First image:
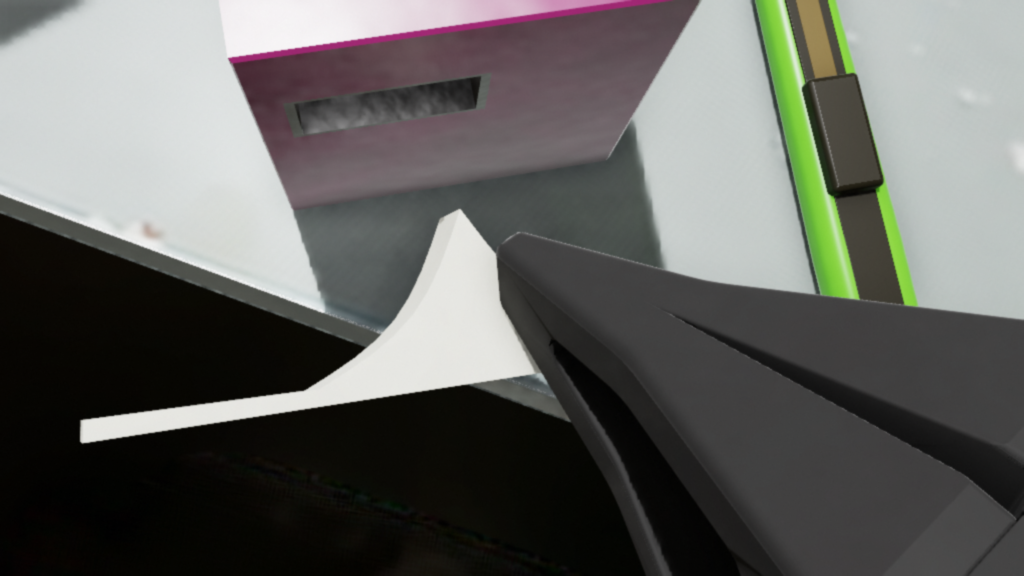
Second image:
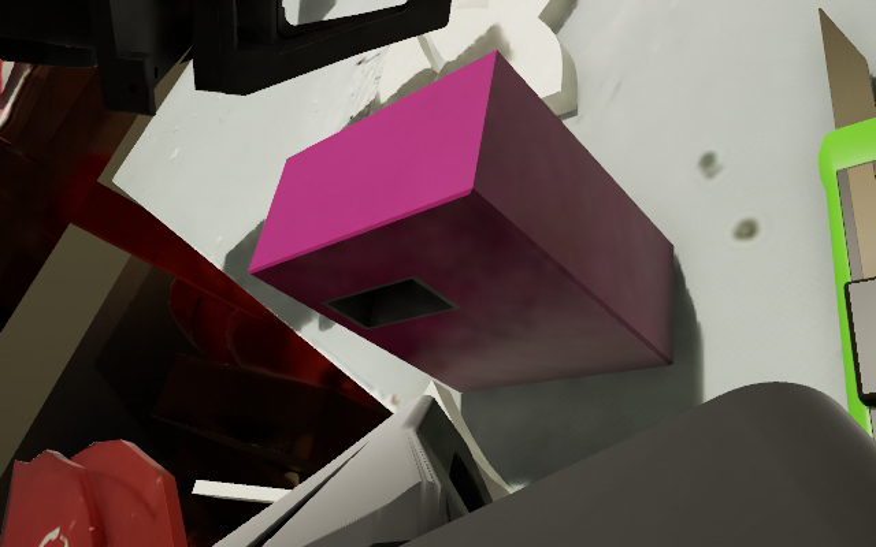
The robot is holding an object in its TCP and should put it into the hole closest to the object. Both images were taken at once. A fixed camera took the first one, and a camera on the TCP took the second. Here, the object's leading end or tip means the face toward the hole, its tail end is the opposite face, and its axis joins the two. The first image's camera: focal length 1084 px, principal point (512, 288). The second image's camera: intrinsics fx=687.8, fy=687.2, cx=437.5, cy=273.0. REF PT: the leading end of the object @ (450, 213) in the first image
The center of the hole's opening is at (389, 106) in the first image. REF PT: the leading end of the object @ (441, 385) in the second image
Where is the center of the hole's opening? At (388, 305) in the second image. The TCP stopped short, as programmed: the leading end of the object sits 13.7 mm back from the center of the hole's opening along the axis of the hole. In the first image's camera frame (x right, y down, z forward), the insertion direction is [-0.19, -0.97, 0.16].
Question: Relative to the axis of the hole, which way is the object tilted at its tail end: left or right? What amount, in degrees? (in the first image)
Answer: Left, 3°

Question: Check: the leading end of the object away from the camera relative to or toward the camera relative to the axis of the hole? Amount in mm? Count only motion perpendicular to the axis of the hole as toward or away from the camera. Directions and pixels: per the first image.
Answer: Away, 13 mm

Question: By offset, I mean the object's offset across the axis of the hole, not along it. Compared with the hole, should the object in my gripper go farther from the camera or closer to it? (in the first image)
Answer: It should go closer to the camera.

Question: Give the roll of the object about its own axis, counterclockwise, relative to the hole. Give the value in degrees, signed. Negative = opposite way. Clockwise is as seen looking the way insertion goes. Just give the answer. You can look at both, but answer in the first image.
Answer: -17

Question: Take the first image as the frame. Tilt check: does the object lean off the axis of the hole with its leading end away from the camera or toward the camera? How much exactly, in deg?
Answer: Toward, 6°
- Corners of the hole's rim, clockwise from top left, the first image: (293, 103), (481, 76), (475, 108), (303, 134)
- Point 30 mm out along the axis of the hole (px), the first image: (426, 310)
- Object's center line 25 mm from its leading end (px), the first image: (472, 375)
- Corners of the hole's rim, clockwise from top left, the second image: (325, 303), (411, 278), (454, 307), (368, 327)
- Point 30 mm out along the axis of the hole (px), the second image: (356, 444)
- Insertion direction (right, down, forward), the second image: [0.16, -0.86, 0.48]
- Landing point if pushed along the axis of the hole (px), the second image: (451, 325)
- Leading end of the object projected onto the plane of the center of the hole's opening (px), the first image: (434, 129)

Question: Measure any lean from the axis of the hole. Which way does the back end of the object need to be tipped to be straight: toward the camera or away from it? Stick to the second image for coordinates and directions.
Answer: The back end needs to be tipped toward the camera.

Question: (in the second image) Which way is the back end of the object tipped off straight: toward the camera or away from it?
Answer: The back end is tipped away from the camera.

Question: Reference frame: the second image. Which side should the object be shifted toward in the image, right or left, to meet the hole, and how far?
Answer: Left, 14 mm

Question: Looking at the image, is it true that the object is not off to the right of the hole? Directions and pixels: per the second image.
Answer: No
